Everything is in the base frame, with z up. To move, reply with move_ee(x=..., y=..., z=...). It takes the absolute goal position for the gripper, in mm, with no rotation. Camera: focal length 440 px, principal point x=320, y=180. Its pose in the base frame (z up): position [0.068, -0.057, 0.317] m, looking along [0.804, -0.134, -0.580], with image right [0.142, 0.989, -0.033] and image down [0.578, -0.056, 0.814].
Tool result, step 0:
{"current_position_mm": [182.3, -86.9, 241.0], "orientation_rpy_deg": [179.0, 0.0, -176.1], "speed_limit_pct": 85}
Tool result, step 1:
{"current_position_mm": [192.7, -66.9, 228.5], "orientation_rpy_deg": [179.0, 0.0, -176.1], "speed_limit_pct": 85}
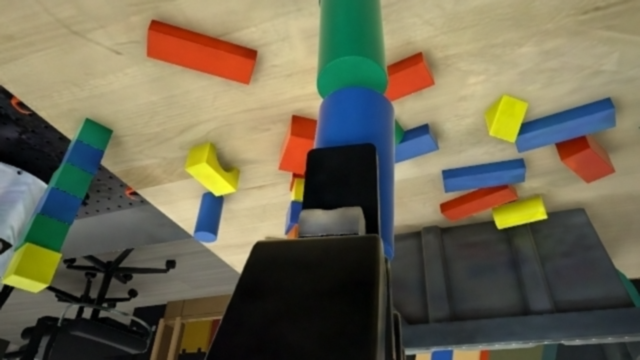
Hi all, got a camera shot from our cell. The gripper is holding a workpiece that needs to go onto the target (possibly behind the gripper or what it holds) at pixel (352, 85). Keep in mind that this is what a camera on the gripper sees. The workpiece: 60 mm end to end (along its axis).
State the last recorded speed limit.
85%

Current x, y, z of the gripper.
[192.7, -66.9, 228.5]

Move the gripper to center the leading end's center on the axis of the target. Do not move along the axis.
move_ee(x=193.1, y=-68.5, z=228.5)
